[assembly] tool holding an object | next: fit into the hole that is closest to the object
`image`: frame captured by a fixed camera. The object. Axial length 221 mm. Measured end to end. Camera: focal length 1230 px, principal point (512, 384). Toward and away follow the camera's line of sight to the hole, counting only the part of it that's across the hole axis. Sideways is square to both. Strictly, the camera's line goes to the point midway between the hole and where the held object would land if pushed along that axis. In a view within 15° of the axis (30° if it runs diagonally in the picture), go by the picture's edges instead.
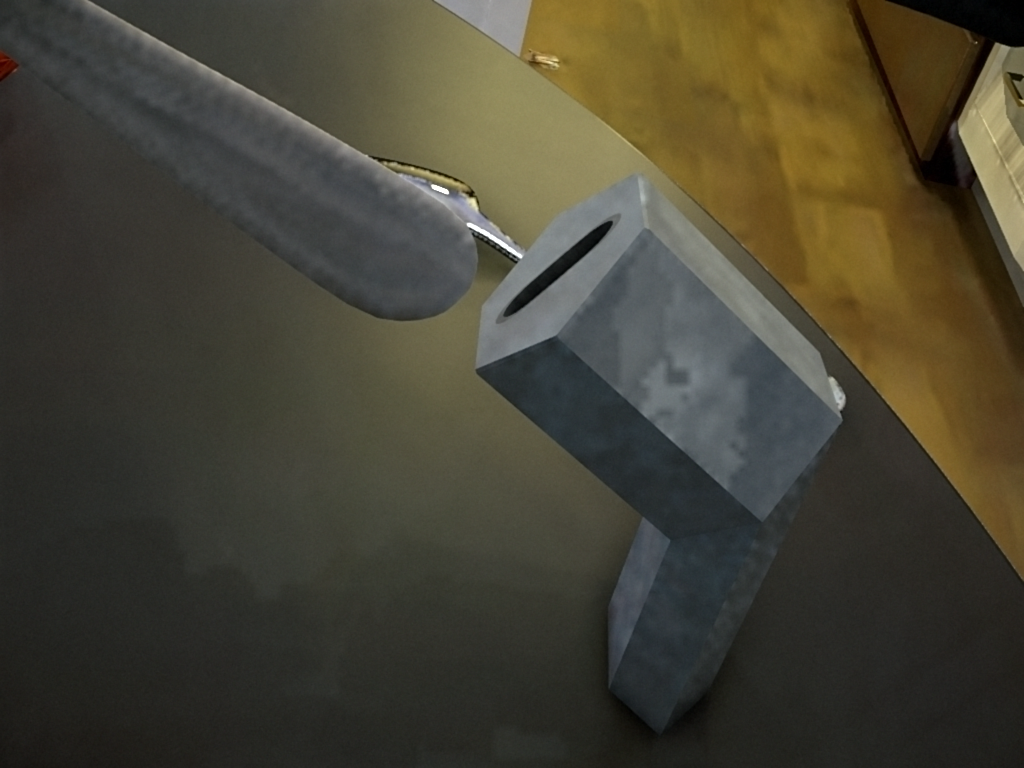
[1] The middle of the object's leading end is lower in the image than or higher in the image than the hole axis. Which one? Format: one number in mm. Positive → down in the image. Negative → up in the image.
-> 12

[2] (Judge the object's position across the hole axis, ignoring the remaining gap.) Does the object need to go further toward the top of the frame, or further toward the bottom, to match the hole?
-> Further toward the top
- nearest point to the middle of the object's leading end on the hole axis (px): (520, 236)

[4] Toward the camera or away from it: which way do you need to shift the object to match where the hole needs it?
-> Toward

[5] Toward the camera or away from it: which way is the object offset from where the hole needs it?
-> Away

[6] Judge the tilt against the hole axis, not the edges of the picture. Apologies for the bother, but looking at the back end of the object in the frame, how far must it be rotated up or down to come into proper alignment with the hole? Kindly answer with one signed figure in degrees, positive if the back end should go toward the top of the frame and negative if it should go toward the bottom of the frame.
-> +7.5°

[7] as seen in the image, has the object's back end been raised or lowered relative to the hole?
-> it's been lowered.
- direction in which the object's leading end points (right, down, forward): [0.73, 0.45, 0.52]
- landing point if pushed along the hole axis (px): (496, 329)

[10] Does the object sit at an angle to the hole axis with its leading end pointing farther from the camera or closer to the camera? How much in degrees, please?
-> farther, 10.5°
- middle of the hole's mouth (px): (556, 269)
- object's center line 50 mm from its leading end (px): (155, 102)
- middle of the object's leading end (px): (460, 297)
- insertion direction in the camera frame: [0.70, 0.61, 0.36]
